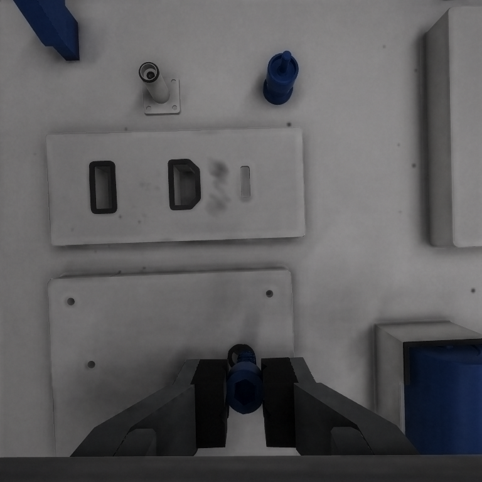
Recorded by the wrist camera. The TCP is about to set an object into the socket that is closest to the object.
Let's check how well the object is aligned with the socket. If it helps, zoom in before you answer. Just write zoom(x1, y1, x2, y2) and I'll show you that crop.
zoom(190, 330, 320, 460)
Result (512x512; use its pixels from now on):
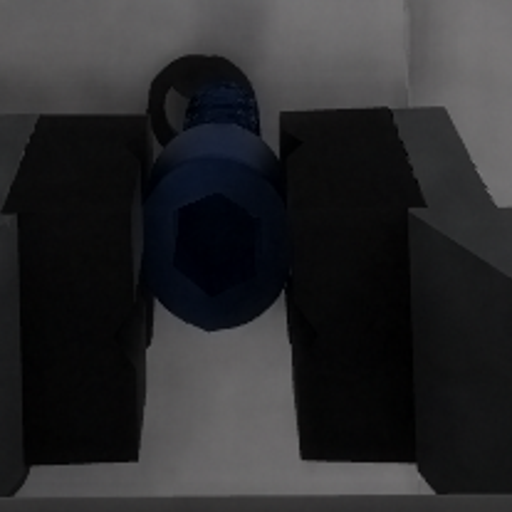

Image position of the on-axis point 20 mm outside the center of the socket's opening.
(206, 219)

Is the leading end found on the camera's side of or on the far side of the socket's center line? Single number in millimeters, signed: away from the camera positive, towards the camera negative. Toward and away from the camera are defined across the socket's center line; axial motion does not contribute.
-1.6

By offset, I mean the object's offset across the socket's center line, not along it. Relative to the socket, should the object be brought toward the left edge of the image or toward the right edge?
It should be brought toward the left edge.

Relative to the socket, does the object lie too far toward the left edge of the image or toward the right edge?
It lies too far toward the right edge.

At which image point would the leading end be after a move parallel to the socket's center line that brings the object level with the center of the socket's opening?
(220, 93)

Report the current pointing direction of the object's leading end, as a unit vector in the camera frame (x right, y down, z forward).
[0.04, 0.17, 0.98]

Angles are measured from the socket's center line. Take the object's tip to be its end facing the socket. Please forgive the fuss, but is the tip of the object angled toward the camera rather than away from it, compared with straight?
No

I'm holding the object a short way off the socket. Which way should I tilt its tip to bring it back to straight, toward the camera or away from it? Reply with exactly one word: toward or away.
toward

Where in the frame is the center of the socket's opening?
(202, 108)

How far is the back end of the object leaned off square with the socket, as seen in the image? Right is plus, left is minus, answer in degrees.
-3°

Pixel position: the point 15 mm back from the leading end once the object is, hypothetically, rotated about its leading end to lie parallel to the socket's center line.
(228, 204)

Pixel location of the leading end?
(222, 118)

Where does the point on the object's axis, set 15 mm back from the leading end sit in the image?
(219, 172)

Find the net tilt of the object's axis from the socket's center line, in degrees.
11
